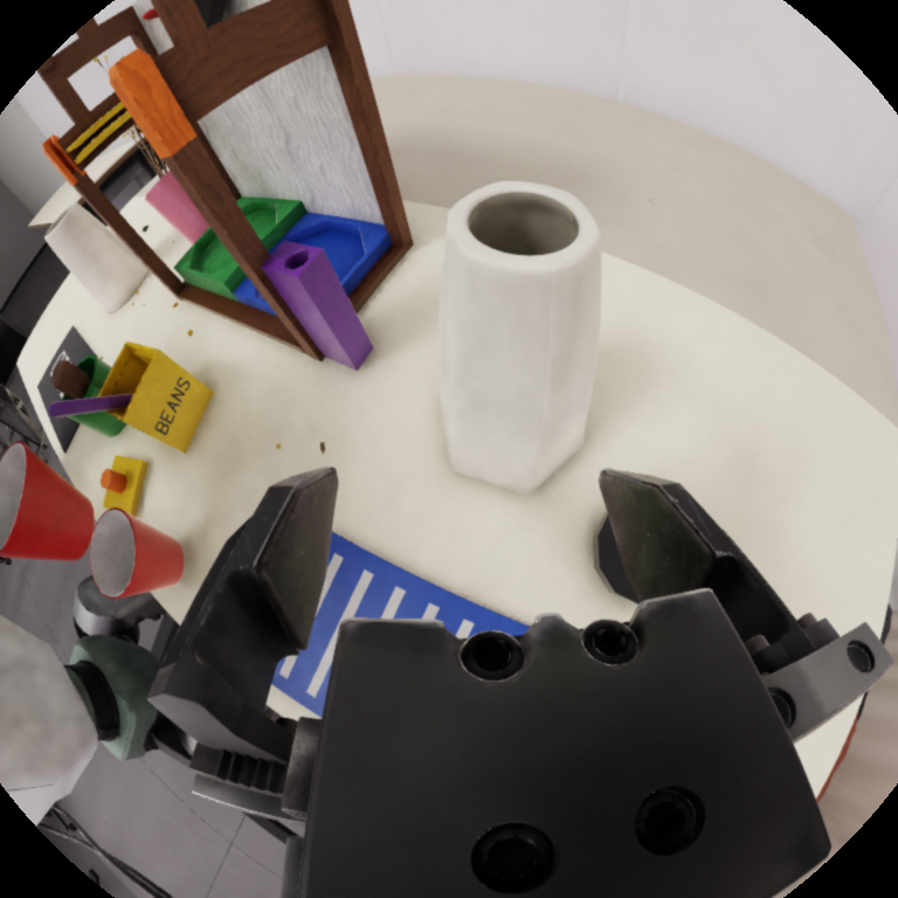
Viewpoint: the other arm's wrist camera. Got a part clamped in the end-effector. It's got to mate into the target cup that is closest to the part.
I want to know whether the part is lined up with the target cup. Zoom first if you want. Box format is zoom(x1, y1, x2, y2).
zoom(0, 420, 240, 660)
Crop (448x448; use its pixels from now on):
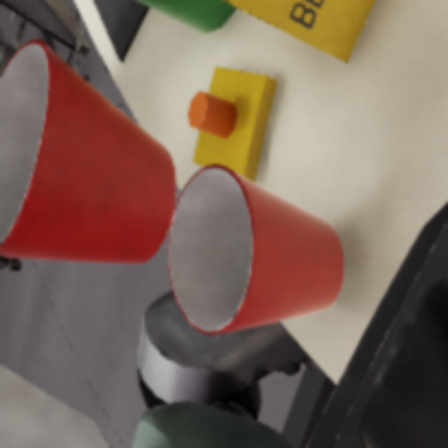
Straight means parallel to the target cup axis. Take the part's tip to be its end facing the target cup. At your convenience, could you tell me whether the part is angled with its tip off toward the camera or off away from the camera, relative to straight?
Away
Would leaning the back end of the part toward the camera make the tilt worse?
Yes
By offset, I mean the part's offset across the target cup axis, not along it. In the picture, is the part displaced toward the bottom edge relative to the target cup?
No
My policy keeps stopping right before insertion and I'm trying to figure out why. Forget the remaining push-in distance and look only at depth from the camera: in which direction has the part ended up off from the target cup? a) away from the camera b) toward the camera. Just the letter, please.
b
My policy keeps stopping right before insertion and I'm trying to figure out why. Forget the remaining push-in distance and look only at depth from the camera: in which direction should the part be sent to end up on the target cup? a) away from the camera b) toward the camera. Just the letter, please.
a
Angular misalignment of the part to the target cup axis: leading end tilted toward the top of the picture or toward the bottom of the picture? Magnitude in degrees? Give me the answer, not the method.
Down, 5°
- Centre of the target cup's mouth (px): (207, 248)
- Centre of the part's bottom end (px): (144, 202)
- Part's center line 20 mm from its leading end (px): (91, 181)
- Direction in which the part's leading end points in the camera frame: [0.06, 0.40, 0.91]
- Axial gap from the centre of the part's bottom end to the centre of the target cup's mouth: 29.9 mm
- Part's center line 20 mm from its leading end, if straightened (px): (88, 188)
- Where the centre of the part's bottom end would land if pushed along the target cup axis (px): (219, 219)
